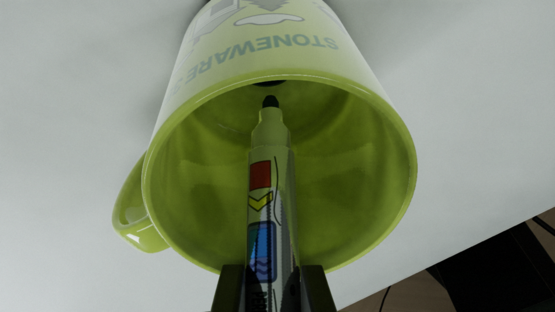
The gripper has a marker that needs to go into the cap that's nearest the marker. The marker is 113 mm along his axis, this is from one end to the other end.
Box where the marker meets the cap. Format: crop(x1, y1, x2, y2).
crop(190, 40, 350, 200)
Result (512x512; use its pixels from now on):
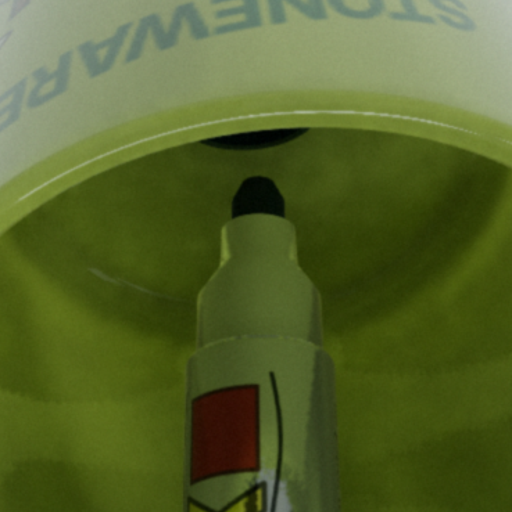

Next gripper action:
Swing the marker's back end 3° right and 4° away from the camera, pivoting on its leading end. Move the marker 3.3 mm away from the camera. Then push it straight in.
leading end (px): (257, 178)
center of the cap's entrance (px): (249, 116)
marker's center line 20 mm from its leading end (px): (259, 328)
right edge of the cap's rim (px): (309, 111)
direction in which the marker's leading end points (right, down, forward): [-0.02, -0.92, 0.39]
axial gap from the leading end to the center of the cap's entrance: 10.6 mm
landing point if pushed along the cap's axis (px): (251, 102)
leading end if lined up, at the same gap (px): (255, 191)
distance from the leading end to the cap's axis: 3.4 mm
